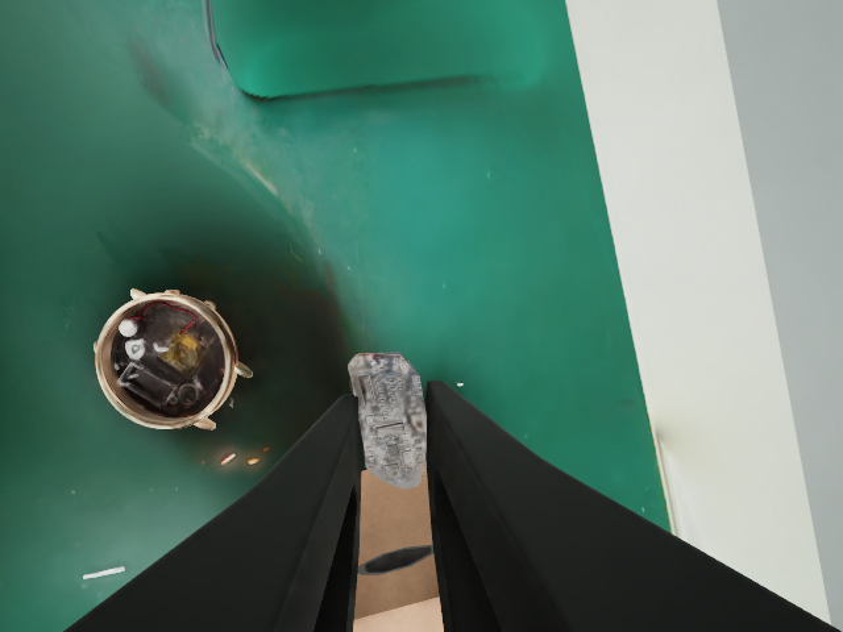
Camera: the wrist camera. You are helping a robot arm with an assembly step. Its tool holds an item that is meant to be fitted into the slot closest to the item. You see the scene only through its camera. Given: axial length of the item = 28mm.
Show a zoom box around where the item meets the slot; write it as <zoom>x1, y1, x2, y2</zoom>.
<zoom>250, 240, 610, 600</zoom>
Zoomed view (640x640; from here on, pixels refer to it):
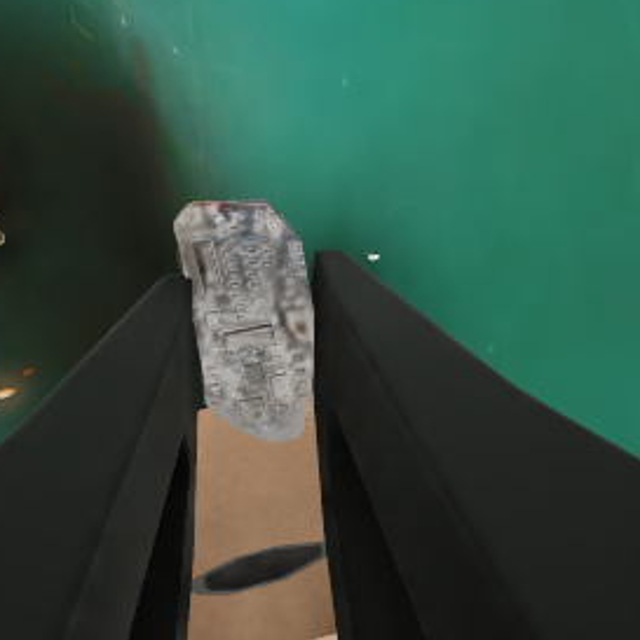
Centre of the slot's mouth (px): (263, 567)
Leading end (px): (280, 439)
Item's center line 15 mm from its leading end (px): (253, 319)
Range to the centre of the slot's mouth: 10.2 cm
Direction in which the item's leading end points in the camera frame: [0.17, 0.93, 0.33]
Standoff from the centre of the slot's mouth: 20.5 mm
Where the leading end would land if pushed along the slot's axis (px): (331, 576)
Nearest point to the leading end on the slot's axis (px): (208, 435)
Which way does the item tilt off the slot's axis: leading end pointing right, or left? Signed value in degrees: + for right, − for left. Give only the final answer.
-6
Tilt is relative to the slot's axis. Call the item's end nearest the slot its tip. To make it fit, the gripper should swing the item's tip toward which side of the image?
Right
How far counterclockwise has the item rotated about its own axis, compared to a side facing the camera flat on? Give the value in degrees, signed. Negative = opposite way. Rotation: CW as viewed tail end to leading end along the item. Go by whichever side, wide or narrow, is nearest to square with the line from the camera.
-7
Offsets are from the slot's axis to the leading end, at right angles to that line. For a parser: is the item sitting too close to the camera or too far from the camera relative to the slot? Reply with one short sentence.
It is too close to the camera.
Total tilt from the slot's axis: 6 degrees
